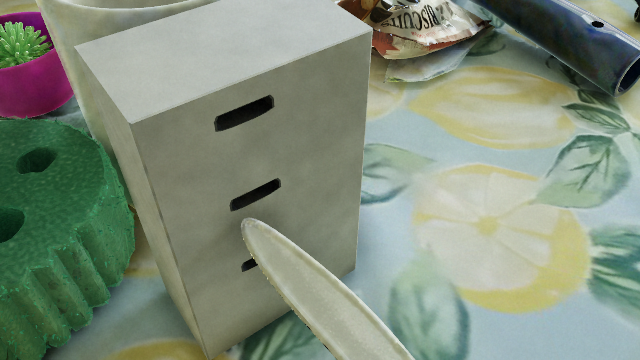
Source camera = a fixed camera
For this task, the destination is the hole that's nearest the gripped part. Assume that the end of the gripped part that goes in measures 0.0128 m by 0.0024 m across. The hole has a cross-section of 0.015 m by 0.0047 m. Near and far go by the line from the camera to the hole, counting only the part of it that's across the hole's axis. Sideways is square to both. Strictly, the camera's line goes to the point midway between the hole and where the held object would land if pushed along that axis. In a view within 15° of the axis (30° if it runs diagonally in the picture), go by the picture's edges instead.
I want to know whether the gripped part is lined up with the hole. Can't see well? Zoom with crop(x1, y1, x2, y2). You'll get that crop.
crop(140, 140, 330, 330)
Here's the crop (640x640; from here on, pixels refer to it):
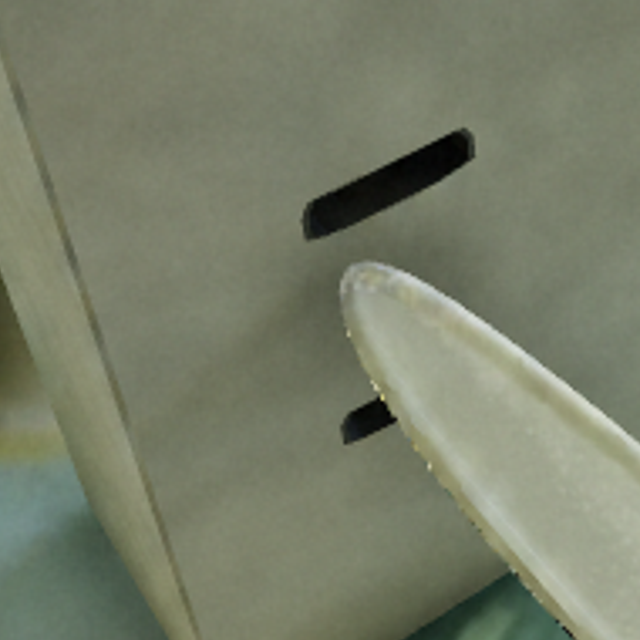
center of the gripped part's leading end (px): (349, 268)
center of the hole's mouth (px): (390, 185)
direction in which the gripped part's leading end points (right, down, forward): [-0.67, -0.64, 0.37]
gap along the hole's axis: 3 mm
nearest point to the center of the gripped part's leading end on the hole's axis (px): (407, 204)
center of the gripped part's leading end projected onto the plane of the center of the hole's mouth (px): (333, 248)

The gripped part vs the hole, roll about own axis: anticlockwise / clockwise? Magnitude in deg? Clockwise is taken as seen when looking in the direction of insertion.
8° anticlockwise

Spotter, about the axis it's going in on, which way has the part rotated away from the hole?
Counterclockwise

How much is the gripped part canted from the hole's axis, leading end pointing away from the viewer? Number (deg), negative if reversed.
-13

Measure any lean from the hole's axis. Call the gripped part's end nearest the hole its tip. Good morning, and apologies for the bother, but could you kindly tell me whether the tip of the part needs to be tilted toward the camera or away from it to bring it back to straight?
Away

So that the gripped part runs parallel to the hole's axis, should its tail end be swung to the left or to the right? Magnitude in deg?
4° left

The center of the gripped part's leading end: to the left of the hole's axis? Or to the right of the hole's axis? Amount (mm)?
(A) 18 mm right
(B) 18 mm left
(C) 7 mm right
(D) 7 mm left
D

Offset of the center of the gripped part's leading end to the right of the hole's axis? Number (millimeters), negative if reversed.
-7

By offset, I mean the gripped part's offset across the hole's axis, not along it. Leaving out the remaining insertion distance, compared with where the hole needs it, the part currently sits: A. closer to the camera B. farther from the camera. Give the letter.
B

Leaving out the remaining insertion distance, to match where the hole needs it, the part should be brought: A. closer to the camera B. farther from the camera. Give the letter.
A
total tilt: 14°
